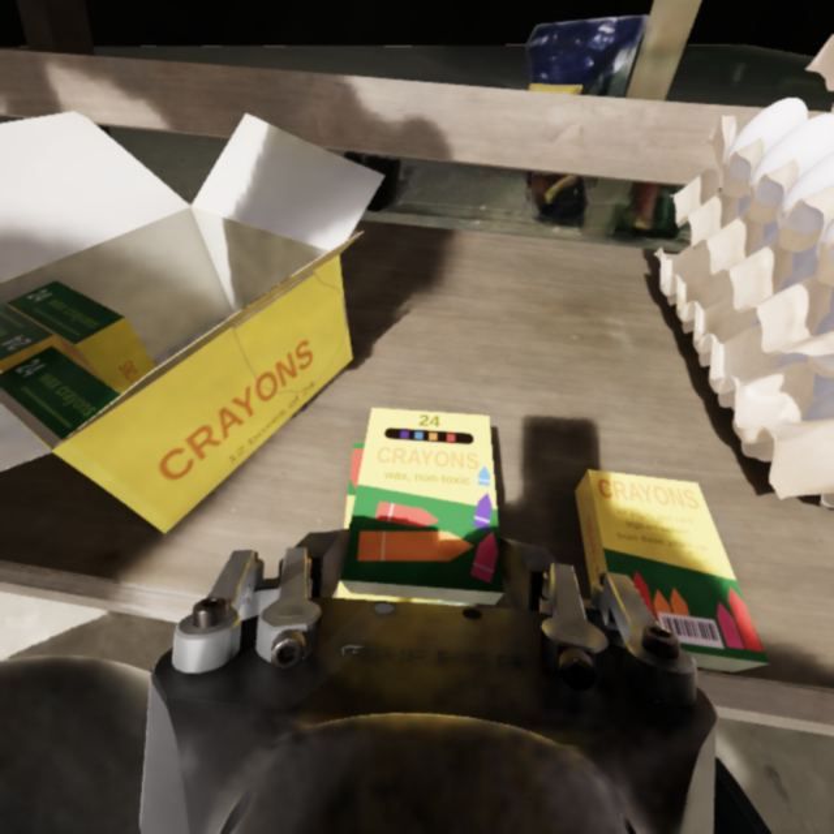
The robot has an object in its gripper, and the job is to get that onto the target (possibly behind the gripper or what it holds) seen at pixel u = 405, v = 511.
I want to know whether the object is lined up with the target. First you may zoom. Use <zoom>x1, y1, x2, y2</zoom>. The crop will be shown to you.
<zoom>310, 330, 630, 650</zoom>
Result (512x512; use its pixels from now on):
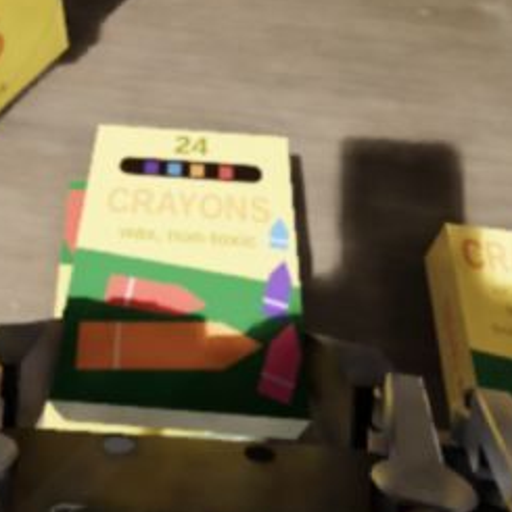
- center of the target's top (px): (152, 290)
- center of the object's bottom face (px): (186, 281)
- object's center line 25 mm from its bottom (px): (190, 245)
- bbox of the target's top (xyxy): [40, 180, 263, 437]
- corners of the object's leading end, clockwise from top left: (107, 165), (277, 177), (295, 439), (64, 422)
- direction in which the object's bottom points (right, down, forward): [-0.03, 0.64, 0.77]
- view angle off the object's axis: 26.2 degrees
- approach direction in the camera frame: [-0.04, 0.62, 0.78]
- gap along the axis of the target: 10.1 mm
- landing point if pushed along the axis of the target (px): (185, 293)
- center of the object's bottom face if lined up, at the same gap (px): (152, 278)

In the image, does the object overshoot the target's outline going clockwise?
Yes.

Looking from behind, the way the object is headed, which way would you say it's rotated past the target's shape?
Clockwise.

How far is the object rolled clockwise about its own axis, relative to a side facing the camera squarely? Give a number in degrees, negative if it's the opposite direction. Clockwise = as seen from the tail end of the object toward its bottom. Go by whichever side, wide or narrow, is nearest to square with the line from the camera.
-3.2
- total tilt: 1.5 degrees
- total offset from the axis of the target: 11.8 mm
